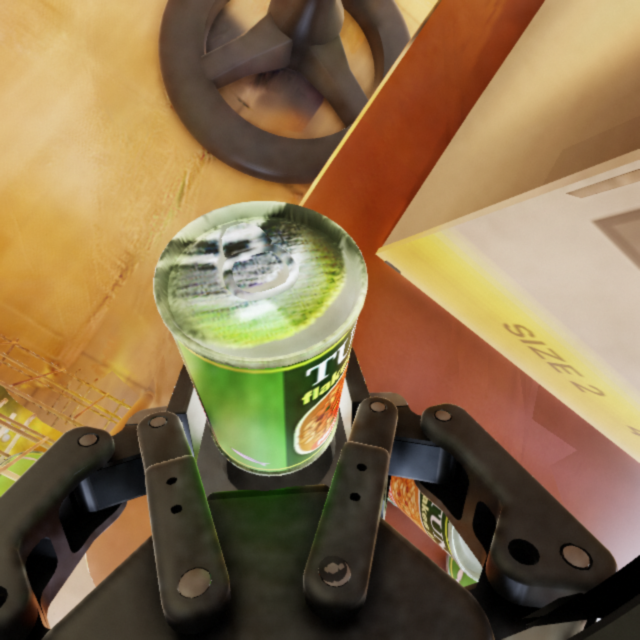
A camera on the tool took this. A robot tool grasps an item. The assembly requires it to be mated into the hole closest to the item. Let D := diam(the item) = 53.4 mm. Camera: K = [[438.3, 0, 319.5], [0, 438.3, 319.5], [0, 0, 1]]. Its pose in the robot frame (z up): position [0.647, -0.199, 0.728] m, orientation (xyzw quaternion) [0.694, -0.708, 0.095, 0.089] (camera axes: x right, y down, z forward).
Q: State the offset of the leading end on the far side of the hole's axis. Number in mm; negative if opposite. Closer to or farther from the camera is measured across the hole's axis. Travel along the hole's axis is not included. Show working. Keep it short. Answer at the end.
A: Leading end at [274, 410], hole at [277, 441]
Gap along the axis ≈ 29.0 mm
Pushed straight in, it lands at [277, 435]
Its miss has a component of 5.4 px farther from the camera
Scale that way ≈ 2.06 px/mm
Offset = 5.4 / 2.06 = 2.6 mm
Answer: 2.6

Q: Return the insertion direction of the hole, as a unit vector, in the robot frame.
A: [-0.57, -0.17, -0.81]

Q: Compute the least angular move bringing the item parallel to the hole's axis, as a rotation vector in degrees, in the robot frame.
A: [-1, 0, 1]

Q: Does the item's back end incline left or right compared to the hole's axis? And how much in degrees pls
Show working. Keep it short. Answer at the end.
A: Leading end at [274, 410]
50 mm back along its center line: [269, 348]
If it were straight, that would be at [266, 348]
The difference has a component of 3.1 px right
At about 3.12 px/mm, that's 3.1 / 3.12 = 1.0 mm
Its back end leans asin(1.0 / 50) = 1° that way, so its leading end points left
Answer: right, 1°

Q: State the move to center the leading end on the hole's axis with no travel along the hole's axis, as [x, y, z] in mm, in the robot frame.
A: [-2.2, 0.4, 1.5]
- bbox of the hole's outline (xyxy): [218, 388, 335, 502]
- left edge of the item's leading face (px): [208, 420]
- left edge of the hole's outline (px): [218, 451]
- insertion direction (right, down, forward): [-0.03, 0.57, 0.82]
